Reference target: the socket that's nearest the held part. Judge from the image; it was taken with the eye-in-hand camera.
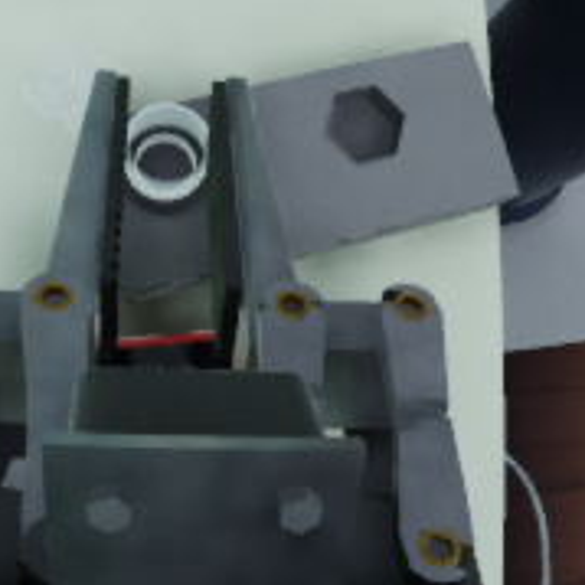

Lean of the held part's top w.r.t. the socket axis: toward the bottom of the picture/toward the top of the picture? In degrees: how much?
4.8° up
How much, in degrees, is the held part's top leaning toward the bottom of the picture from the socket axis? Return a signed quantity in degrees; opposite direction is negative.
-4.8
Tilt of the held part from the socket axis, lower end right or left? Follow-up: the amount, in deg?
1.0° left
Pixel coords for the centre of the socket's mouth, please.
(165, 171)
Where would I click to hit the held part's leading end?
(164, 169)
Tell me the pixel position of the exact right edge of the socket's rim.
(210, 172)
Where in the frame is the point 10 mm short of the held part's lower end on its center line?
(166, 156)
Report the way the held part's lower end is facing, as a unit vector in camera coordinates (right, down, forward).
[-0.16, 0.28, 0.95]
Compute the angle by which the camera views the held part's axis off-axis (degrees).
18.4
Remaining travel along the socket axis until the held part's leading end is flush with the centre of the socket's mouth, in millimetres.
Can't tell exactly when looking along the axis: probably 0 to 7 mm. A look from the side would help.
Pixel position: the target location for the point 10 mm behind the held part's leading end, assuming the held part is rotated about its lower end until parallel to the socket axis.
(165, 159)
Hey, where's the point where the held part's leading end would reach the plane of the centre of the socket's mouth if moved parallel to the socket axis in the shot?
(164, 171)
